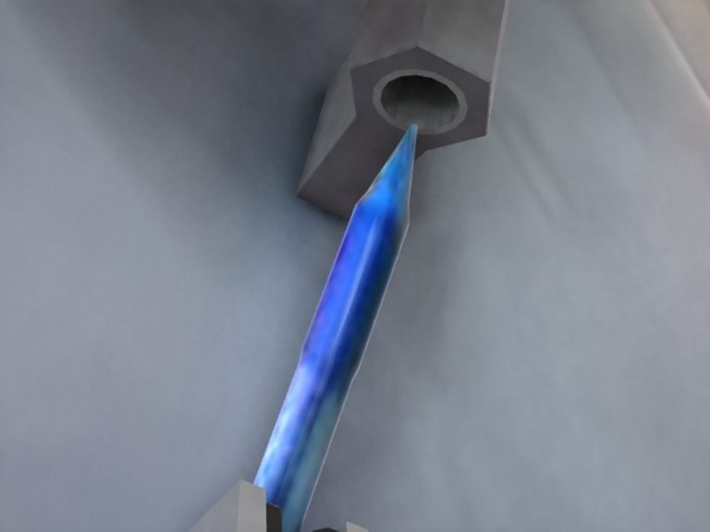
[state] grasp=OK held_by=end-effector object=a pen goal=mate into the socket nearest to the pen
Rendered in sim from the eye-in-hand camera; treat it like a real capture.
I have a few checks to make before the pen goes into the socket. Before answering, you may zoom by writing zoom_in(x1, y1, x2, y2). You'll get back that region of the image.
zoom_in(290, 80, 560, 350)
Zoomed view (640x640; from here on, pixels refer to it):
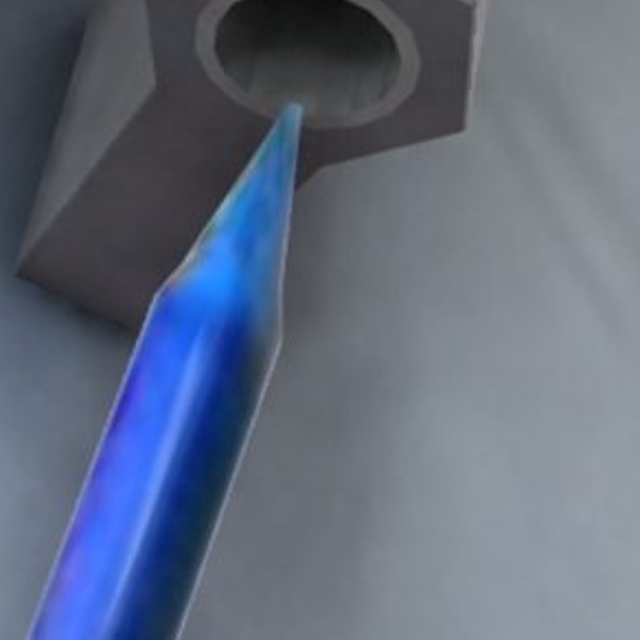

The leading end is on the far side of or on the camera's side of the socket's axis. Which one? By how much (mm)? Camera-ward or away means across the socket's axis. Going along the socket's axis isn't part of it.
Far side, 2.8 mm

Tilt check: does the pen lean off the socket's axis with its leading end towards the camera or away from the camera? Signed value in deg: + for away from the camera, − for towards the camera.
-9

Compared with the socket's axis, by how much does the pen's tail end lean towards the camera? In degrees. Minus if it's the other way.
-9

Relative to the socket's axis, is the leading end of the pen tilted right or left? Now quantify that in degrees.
Right, 6°

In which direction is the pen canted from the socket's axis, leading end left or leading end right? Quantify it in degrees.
Right, 6°

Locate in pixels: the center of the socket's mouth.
[306, 54]

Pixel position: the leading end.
[294, 107]

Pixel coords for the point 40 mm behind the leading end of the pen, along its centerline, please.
[118, 607]

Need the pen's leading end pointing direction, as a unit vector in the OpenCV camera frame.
[0.32, -0.89, 0.34]

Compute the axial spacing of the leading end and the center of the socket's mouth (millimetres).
2.7 mm

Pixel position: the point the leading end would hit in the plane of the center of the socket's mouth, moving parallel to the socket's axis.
[300, 78]

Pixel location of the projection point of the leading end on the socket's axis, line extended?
[300, 83]

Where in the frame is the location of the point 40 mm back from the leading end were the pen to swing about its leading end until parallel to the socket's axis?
[185, 593]

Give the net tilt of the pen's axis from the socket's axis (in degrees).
11°
